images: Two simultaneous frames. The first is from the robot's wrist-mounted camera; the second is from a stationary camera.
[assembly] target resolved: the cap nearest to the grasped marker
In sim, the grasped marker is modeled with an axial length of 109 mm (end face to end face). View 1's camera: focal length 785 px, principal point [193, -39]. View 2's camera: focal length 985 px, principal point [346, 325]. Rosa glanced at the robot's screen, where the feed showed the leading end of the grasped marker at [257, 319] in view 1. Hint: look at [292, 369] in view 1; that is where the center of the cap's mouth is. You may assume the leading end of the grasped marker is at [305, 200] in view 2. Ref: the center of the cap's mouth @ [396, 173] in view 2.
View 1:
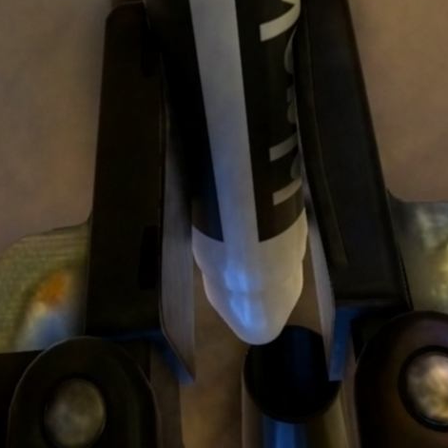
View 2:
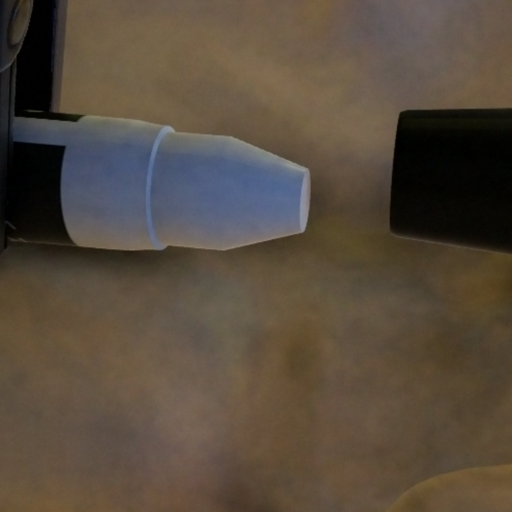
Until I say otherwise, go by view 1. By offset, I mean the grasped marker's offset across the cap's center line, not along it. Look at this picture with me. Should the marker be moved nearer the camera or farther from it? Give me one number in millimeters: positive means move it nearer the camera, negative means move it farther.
+1.7 mm
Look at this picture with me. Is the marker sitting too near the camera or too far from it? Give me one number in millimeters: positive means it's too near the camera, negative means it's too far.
-1.7 mm
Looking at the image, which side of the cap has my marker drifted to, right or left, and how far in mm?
Left, 4.5 mm
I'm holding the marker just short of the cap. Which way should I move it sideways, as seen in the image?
Right.
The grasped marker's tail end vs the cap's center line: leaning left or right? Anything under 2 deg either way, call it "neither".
neither
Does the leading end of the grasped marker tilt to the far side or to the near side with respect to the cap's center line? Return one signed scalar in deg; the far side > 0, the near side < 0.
0.6
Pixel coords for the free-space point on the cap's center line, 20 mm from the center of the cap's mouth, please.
[285, 290]
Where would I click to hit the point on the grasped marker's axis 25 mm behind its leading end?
[245, 209]
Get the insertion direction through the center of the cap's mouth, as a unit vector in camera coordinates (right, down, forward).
[0.11, 0.85, 0.52]
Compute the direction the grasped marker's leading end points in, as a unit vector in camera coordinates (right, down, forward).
[0.11, 0.84, 0.53]
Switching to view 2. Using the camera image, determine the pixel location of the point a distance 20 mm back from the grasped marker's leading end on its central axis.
[151, 187]
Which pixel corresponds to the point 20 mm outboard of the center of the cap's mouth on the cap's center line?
[241, 162]
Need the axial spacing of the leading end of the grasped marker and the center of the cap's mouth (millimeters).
11.0 mm
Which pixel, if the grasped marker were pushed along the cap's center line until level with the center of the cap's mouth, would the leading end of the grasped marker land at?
[392, 207]
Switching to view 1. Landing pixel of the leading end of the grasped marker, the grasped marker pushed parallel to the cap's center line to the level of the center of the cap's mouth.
[262, 361]
